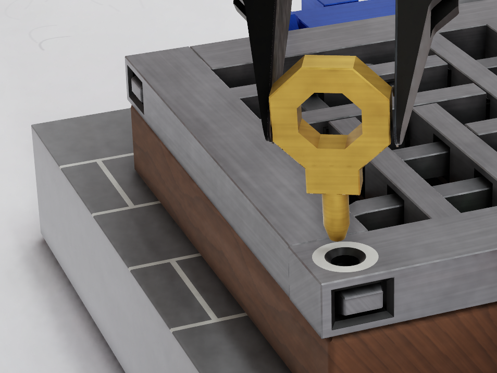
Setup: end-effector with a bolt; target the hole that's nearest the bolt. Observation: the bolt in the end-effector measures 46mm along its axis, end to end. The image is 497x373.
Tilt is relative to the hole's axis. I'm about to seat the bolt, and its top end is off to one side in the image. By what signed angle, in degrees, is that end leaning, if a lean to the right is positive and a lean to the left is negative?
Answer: -2°

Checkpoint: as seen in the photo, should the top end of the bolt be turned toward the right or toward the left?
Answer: right
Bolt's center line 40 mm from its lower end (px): (329, 84)

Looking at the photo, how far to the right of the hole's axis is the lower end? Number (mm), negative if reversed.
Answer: -1.8
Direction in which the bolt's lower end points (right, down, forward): [0.06, 0.84, 0.53]

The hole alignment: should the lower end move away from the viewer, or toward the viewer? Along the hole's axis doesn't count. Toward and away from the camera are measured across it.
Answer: Toward

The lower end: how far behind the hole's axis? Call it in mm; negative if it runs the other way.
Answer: 3.0
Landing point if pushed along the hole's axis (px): (337, 250)
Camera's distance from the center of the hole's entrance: 39.7 cm

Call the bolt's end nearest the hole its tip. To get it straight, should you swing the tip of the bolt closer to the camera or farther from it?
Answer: closer

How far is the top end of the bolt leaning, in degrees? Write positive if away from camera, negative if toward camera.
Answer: -8°
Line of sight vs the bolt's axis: 55°
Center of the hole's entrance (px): (345, 256)
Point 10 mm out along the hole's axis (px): (344, 216)
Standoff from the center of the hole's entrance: 3.3 mm
